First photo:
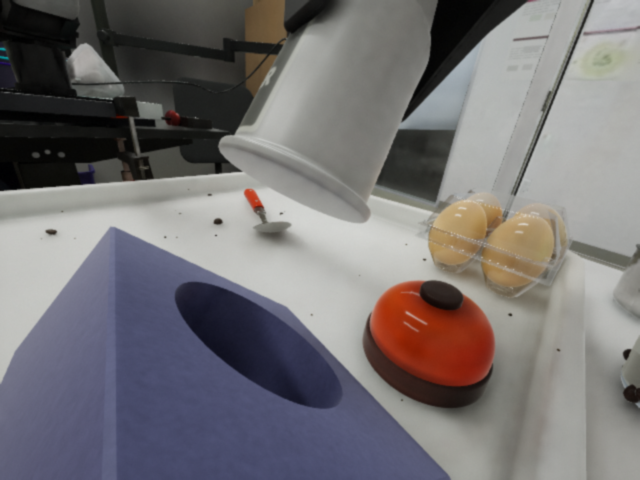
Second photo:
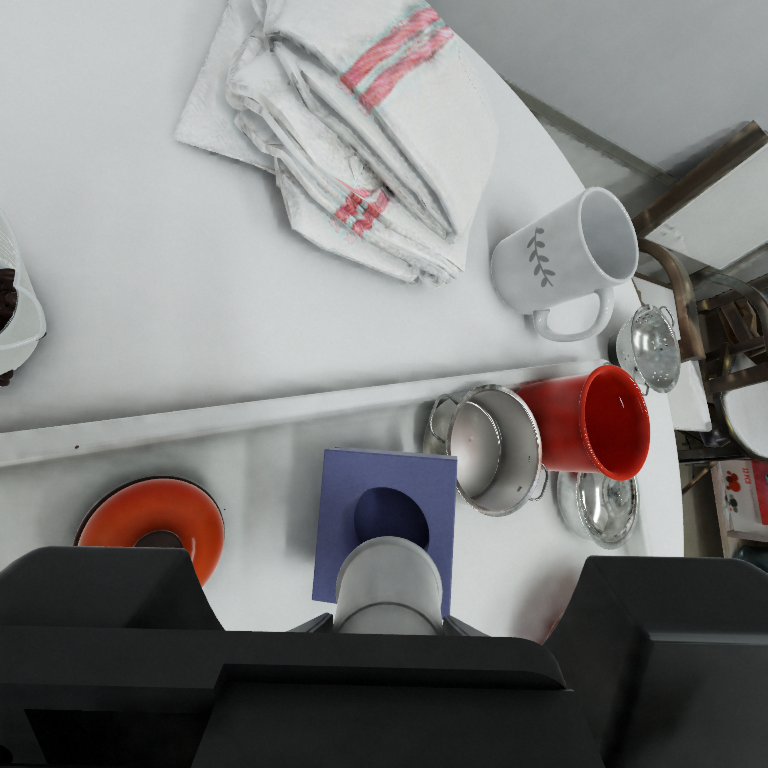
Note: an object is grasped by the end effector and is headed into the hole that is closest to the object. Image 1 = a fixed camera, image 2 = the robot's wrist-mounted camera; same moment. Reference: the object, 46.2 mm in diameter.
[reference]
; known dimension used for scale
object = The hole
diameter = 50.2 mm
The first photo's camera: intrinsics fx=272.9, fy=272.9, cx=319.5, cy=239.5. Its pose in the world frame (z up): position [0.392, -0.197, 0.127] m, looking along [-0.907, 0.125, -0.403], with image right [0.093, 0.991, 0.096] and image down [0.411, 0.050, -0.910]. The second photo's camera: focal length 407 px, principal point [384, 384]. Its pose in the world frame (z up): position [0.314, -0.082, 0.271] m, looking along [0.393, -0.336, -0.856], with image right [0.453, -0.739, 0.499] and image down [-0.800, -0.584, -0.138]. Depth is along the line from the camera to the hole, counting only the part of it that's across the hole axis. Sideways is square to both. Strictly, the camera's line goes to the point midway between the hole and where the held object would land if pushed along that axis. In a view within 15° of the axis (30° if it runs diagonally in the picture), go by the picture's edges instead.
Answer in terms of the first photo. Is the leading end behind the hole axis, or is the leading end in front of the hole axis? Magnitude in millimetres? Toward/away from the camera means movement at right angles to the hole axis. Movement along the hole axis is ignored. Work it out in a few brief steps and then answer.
The first photo: leading end at [293, 190], hole at [264, 335]
The second photo: leading end at [389, 588], hole at [382, 535]
Let g be the gap along the axis, d the offset away from the first photo's camera, and s the offset to the right in the first photo
s ≈ -16.1 mm
In the first photo it looks 36.5 mm out along the axis: 0.96 g + 0.29 d + 0.03 s = 36.5
In the second photo it looks 15.7 mm out along the axis: 0.28 g + 0.96 d - 0.06 s = 15.7
Solving: g = 37.2 mm, d = 4.5 mm
Final answer: 4.5 mm behind
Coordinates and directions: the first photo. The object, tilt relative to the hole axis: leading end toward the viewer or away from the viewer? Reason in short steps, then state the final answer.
If it were straight, the object would be seen about 100° from end-on
It's seen about 99° from end-on
Its back end leans 100 - 99 = 1° toward the viewer, so its leading end points away from the viewer
Final answer: away
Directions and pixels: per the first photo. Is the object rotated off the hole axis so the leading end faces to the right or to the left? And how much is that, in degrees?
9° right
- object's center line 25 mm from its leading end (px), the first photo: [330, 114]
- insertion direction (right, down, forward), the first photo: [-0.56, 0.82, -0.08]
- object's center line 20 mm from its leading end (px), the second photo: [388, 612]
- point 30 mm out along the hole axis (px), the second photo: [371, 550]
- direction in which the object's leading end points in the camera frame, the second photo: [0.02, 0.05, 1.00]
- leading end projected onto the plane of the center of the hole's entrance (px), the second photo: [400, 562]
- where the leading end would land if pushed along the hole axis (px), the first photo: [217, 298]
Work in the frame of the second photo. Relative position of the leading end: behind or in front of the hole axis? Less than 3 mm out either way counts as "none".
behind
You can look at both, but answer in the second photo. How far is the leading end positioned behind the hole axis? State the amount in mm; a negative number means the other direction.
7.1
